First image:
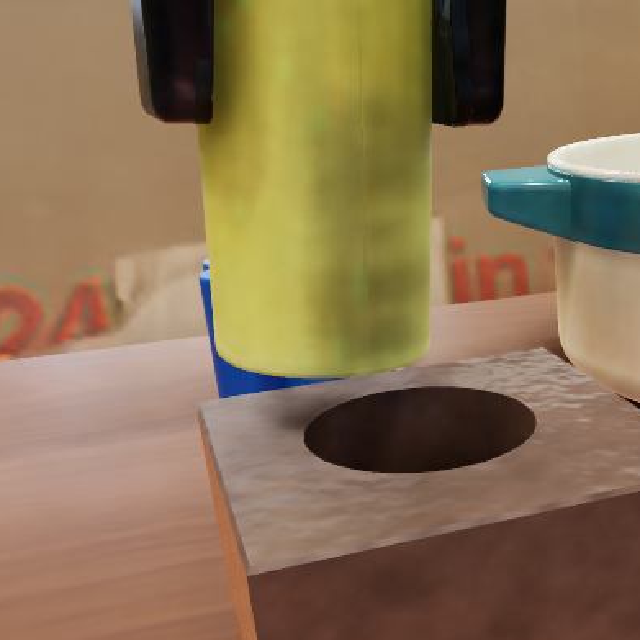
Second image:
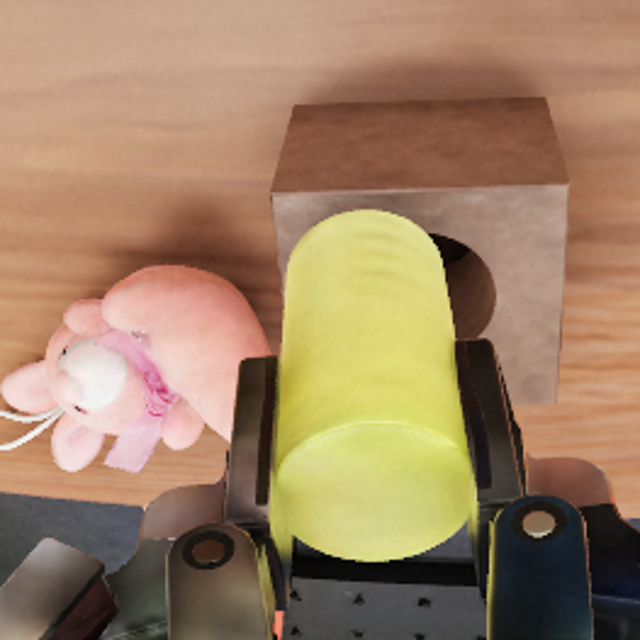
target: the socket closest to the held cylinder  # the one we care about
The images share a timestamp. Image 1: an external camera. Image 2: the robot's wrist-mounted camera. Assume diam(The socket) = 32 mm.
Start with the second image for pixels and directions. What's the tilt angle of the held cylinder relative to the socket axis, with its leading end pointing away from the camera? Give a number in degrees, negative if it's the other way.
0
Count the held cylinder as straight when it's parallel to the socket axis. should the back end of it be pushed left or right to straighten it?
left
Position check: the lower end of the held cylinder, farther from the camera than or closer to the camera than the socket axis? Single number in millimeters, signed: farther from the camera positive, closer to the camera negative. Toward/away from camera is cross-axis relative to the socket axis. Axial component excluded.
-11
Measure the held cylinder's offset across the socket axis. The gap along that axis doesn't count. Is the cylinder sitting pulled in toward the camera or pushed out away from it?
Pulled in toward the camera, 11 mm.
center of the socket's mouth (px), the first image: (420, 425)
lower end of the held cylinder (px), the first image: (325, 348)
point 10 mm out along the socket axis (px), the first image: (415, 355)
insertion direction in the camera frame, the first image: [0.05, 0.91, 0.41]
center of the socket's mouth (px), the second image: (418, 299)
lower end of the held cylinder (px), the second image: (365, 276)
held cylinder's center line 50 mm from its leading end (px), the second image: (374, 460)
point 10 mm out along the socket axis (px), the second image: (418, 328)
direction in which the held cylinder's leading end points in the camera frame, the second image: [0.00, -0.46, 0.89]
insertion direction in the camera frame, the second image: [0.07, -0.45, 0.89]
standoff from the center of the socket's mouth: 9 mm
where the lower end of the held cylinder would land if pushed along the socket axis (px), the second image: (367, 250)
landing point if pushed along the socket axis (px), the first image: (332, 409)
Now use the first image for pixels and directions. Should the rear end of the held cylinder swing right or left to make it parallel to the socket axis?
left
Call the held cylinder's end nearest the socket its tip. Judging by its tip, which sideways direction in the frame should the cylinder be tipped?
Right
